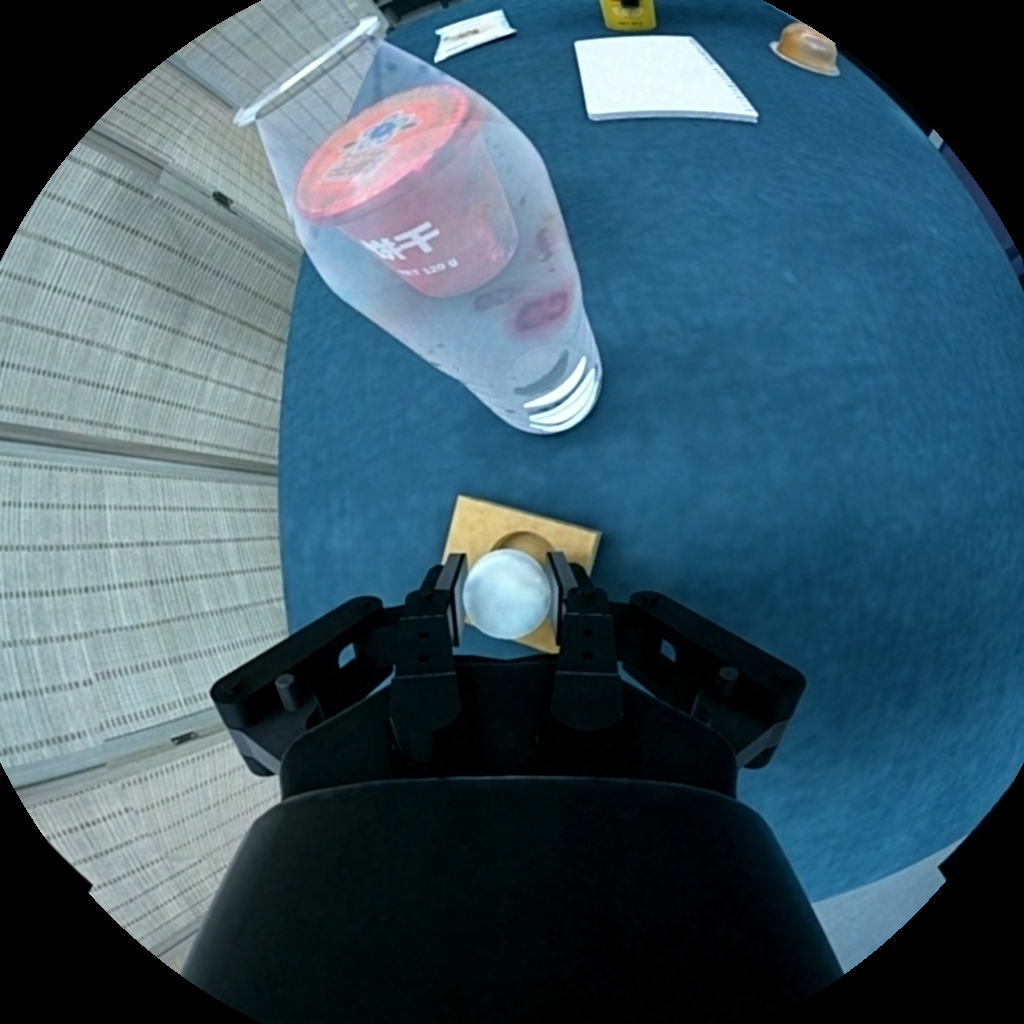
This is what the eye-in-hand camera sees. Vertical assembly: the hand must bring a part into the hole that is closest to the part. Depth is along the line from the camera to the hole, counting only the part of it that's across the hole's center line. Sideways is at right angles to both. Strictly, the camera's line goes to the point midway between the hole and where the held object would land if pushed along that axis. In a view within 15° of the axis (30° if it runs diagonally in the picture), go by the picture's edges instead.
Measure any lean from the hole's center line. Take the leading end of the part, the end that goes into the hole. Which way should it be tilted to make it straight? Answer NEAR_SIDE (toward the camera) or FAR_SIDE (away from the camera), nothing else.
NEAR_SIDE

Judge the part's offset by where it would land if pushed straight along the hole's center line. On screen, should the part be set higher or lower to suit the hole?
higher

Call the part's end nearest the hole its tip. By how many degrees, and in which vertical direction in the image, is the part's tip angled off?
8° up

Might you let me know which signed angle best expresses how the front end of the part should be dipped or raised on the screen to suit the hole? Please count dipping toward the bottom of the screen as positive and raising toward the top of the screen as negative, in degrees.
+8°
